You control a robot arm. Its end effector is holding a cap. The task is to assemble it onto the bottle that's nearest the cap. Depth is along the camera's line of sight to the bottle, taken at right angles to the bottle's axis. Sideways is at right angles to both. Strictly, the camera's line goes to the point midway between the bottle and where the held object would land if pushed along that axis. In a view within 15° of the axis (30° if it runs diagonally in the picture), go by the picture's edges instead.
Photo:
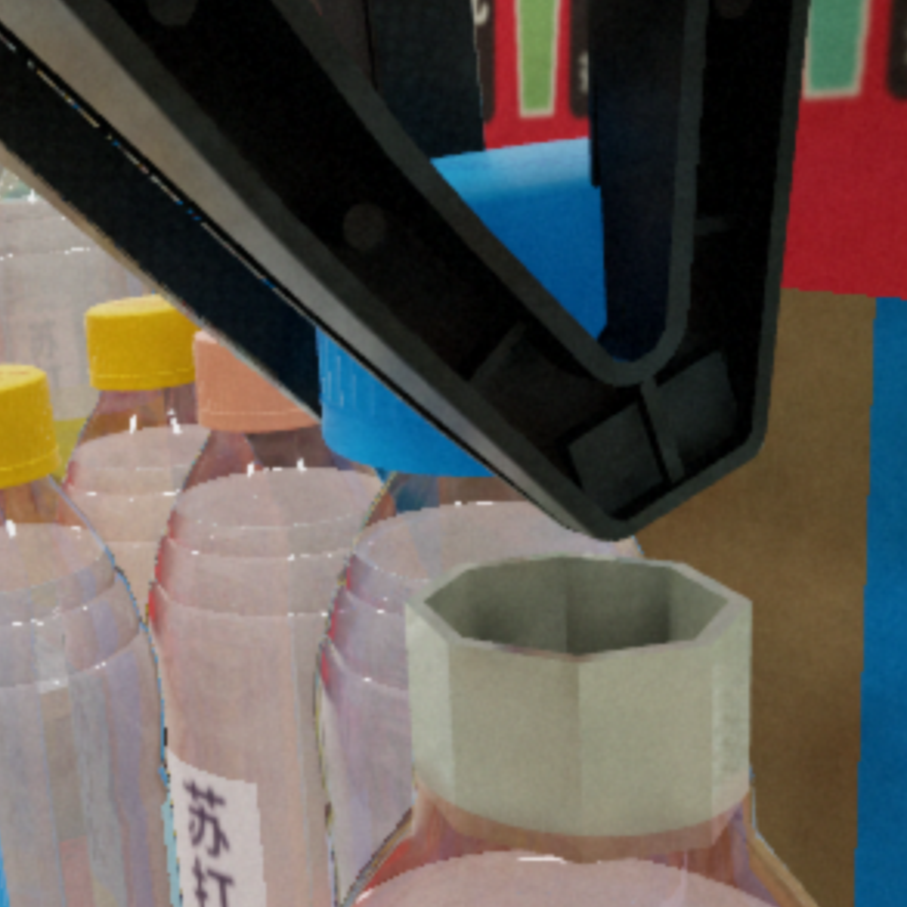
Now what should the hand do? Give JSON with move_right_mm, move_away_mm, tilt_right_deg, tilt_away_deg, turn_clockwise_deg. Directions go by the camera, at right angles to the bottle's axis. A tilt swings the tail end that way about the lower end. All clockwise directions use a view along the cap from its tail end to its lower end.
{"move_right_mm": 2.9, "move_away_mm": -0.4, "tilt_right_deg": 2, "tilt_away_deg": 2, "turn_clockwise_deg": 0}

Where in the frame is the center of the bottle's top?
(569, 601)

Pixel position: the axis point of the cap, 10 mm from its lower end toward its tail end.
(517, 290)

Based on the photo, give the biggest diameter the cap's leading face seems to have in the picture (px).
432

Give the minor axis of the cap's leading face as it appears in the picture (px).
108

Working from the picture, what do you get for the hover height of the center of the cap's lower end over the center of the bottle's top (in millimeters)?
15.5

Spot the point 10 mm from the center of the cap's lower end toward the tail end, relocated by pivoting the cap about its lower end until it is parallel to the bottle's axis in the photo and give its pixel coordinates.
(521, 288)

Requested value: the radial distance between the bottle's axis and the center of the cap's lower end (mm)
3.0
